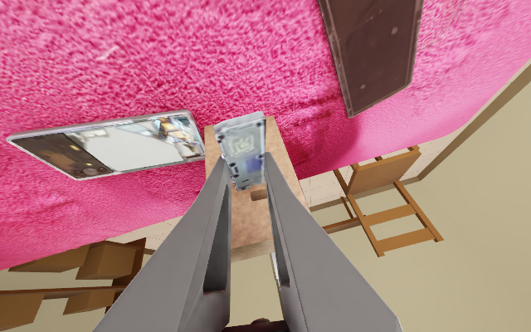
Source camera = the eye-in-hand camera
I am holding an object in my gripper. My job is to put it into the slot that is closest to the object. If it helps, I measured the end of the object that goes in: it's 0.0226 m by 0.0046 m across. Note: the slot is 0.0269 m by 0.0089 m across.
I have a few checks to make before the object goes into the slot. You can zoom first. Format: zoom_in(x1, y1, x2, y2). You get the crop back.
zoom_in(160, 50, 350, 240)
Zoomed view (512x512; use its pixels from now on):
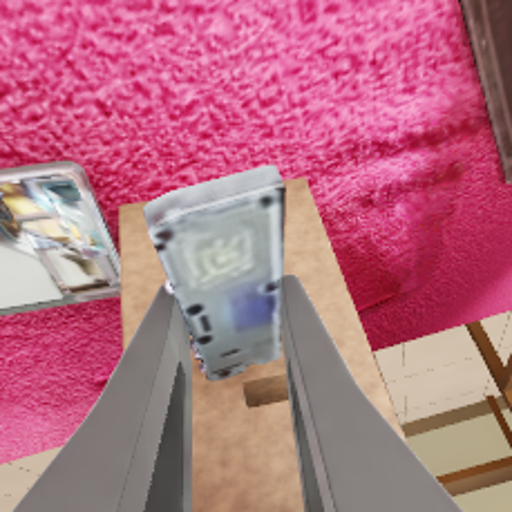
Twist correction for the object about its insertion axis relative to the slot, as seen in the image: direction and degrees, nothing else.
clockwise 8°
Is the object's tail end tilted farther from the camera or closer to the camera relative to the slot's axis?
closer
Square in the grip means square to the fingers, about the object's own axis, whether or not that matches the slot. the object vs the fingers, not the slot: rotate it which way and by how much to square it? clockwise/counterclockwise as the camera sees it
clockwise, 15°
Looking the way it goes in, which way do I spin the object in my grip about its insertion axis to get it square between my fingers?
Clockwise
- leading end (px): [243, 365]
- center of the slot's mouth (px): [284, 387]
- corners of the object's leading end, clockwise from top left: [208, 368], [272, 347], [278, 361], [213, 383]
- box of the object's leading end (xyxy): [208, 347, 278, 383]
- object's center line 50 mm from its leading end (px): [222, 255]
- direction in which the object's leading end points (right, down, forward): [0.00, 0.49, 0.87]
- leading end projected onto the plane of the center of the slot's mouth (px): [248, 393]
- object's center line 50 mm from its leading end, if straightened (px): [222, 234]
